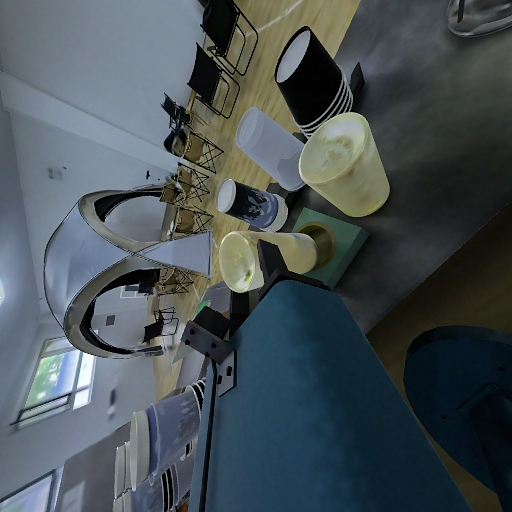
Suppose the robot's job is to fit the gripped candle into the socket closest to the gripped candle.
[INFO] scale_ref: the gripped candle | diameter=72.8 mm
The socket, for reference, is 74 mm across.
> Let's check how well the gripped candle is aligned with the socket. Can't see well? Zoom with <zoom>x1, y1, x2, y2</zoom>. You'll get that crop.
<zoom>220, 190, 380, 350</zoom>
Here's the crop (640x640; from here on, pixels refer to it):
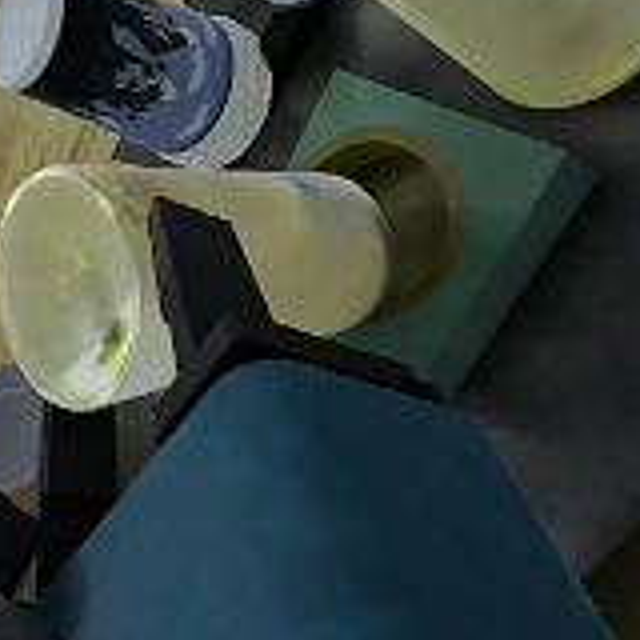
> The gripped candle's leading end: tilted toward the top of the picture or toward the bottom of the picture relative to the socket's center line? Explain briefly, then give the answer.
Leading end at (317, 253)
50 mm back along its center line: (251, 262)
If it were straight, that would be at (250, 244)
The difference has a component of 18.0 px toward the bottom of the picture
At about 2.47 px/mm, that's 18.0 / 2.47 = 7.3 mm
Its rear end leans asin(7.3 / 50) = 8° that way, so its leading end points toward the top of the picture
Final answer: Up
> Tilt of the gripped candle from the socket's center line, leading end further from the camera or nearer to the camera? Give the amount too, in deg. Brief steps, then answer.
Leading end at (317, 253)
50 mm back along its center line: (251, 262)
If it were straight, that would be at (250, 244)
The difference has a component of 3.8 px nearer to the camera
At about 2.0 px/mm, that's 3.8 / 2.0 = 1.9 mm
Its rear end leans asin(1.9 / 50) = 2° that way, so its leading end points further from the camera
Final answer: Further, 2°
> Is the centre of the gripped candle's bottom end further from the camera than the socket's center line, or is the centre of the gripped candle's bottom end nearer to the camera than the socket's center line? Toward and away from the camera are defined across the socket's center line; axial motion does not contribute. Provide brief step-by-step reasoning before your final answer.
Leading end at (317, 253), socket at (361, 223)
Gap along the axis ≈ 8.2 mm
Pushed straight in, it lands at (326, 255)
Its miss has a component of 27.1 px further from the camera
Scale that way ≈ 1.98 px/mm
Offset = 27.1 / 1.98 = 13.7 mm
Final answer: Further
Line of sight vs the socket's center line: 28°
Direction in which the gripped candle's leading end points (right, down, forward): [0.72, -0.08, 0.69]
